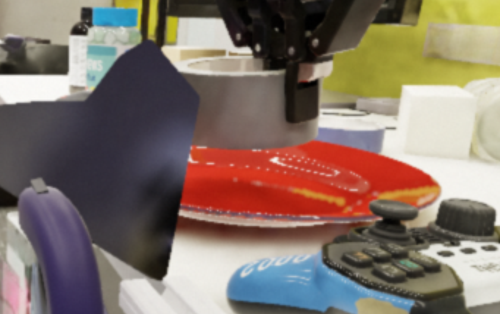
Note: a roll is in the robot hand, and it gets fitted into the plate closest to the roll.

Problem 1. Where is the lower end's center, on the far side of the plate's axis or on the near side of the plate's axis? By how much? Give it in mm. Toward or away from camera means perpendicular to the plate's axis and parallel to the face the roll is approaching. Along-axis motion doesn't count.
Unclear from this view: somewhere between 15 mm to the near side and 7 mm to the far side. A closer look or another angle would help.
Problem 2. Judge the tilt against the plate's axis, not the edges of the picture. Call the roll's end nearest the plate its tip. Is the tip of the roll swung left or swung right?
It's swung right.
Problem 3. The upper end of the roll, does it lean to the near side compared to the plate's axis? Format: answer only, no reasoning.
yes
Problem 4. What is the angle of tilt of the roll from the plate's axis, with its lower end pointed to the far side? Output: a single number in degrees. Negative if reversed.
3.6
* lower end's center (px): (240, 131)
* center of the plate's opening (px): (240, 161)
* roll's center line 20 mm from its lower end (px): (241, 103)
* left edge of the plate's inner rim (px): (75, 148)
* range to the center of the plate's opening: 47.1 cm
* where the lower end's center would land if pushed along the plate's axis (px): (237, 164)
